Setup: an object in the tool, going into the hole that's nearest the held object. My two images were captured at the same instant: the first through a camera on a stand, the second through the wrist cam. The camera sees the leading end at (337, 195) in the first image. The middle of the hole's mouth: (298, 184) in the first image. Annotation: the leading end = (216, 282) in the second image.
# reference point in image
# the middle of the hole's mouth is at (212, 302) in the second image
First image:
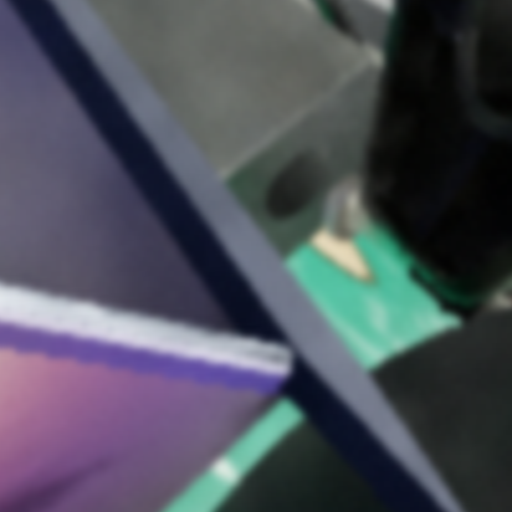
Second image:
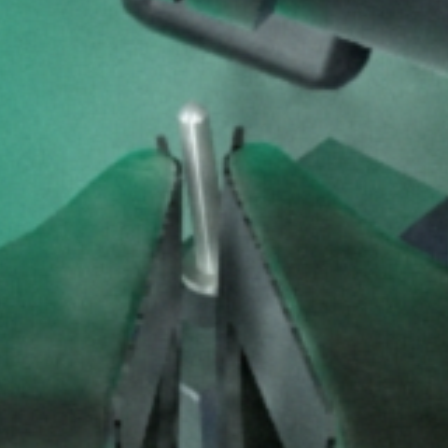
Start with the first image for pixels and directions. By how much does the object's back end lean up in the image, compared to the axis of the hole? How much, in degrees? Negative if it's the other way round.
2
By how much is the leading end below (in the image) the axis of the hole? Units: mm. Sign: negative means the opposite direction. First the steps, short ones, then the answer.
Leading end at (337, 195), hole at (298, 184)
Gap along the axis ≈ 3.8 mm
Pushed straight in, it lands at (303, 167)
Its miss has a component of 16.0 px up in the image
Scale that way ≈ 12.72 px/mm
Offset = 16.0 / 12.72 = 1.3 mm
So: -1.3
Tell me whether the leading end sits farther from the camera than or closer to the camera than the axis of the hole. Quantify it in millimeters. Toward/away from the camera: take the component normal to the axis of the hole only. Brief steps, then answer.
The first image: leading end at (337, 195), hole at (298, 184)
The second image: leading end at (216, 282), hole at (212, 302)
Let g be the gap along the axis, d the offset away from the first image's camera, and s the offset downward in the first image
s ≈ -1.3 mm
In the first image it looks 2.8 mm out along the axis: 0.88 g + 0.48 d = 2.8
In the second image it looks 0.4 mm across the axis (right is positive): -0.92 d + 0.39 s = 0.4
Solving: g = 3.7 mm, d = -1.0 mm
So: 1.0 mm closer
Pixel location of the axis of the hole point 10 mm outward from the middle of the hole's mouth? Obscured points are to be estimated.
(389, 257)
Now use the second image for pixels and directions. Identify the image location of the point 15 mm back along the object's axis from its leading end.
(197, 149)
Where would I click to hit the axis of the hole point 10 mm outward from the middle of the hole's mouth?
(207, 216)
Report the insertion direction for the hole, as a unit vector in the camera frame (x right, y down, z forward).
[0.05, 0.86, 0.51]
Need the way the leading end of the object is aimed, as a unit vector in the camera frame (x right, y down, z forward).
[0.11, 0.84, 0.53]
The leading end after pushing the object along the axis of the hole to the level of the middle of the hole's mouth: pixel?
(218, 314)
